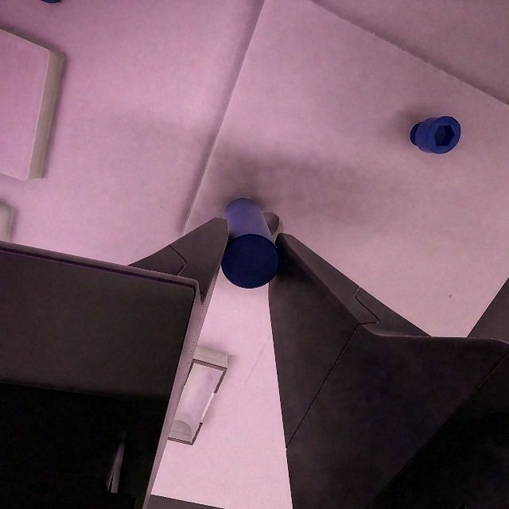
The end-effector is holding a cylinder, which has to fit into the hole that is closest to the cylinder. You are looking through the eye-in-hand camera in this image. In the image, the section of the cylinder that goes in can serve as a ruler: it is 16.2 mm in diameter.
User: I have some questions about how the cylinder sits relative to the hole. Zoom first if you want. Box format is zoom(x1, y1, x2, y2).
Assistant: zoom(190, 150, 360, 320)
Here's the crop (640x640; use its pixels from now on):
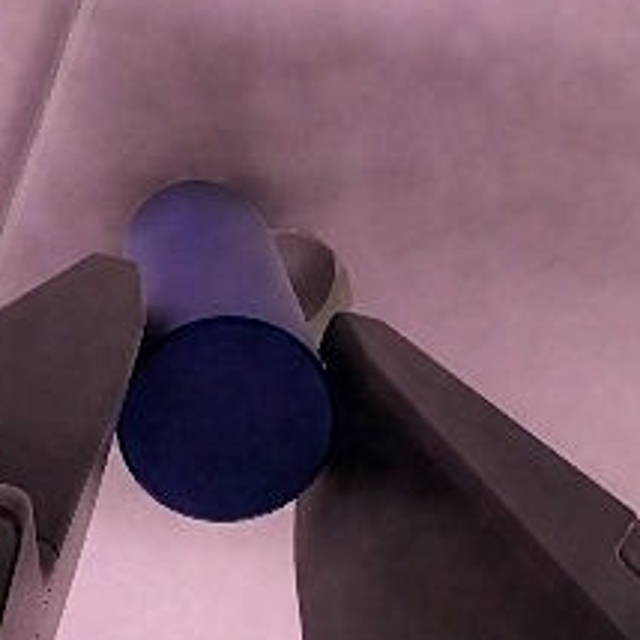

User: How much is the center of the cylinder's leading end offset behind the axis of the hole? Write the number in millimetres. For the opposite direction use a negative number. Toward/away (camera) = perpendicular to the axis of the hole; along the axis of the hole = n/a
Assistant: -8.4

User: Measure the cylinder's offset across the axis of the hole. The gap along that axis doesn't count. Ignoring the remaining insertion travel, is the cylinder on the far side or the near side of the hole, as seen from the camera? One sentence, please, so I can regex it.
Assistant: It is on the near side.

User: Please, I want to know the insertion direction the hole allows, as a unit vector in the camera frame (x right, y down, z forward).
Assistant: [-0.07, -0.35, 0.93]

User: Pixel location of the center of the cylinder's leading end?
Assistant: (197, 253)

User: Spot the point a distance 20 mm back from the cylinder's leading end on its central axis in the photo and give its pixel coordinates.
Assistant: (206, 305)

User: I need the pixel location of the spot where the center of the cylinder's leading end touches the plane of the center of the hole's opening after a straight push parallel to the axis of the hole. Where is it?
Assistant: (197, 248)

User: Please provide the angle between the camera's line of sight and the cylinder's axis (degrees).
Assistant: 14

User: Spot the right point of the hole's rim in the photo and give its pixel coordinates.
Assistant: (350, 284)

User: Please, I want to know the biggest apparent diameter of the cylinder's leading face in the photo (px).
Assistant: 148

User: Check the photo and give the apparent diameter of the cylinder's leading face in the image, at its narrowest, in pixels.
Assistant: 144

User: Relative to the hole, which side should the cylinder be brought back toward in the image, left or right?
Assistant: Right

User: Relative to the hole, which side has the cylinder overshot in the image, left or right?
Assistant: Left

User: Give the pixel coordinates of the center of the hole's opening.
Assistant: (277, 302)
